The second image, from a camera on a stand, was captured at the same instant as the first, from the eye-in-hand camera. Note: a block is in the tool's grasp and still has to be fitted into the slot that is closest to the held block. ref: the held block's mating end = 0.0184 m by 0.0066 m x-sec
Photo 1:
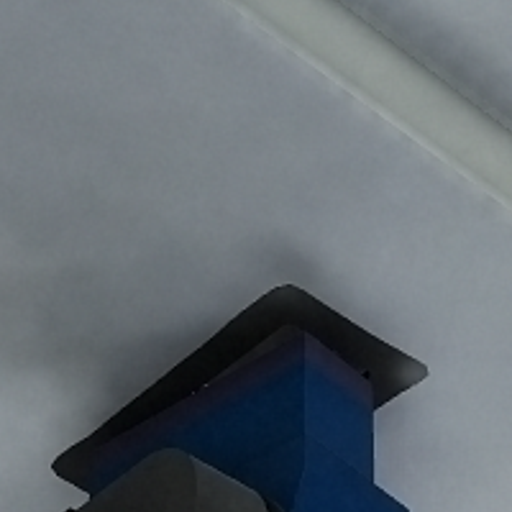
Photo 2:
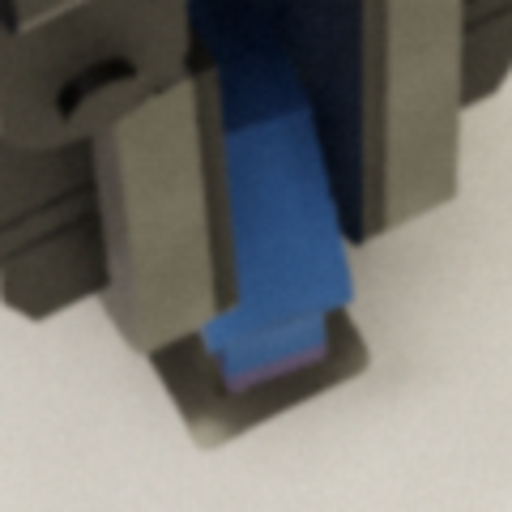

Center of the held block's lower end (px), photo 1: x=229, y=417
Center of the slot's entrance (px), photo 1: x=230, y=422
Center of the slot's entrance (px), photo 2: x=198, y=252
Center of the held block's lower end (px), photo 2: x=225, y=253
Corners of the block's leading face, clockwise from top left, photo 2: x=126, y=150, x=222, y=116, x=327, y=358, x=229, y=393
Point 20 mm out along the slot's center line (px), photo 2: x=189, y=113
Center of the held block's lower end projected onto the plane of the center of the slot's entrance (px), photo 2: x=226, y=262
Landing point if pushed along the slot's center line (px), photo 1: x=230, y=403
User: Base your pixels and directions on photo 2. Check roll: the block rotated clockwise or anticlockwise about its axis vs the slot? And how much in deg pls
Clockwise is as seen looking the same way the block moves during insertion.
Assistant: Clockwise, 7 degrees
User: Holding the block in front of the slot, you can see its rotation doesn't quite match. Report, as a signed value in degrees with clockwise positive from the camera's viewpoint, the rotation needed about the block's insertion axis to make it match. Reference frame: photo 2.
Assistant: -7 degrees
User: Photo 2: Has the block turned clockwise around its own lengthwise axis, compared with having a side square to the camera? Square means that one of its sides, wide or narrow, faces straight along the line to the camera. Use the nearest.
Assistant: No
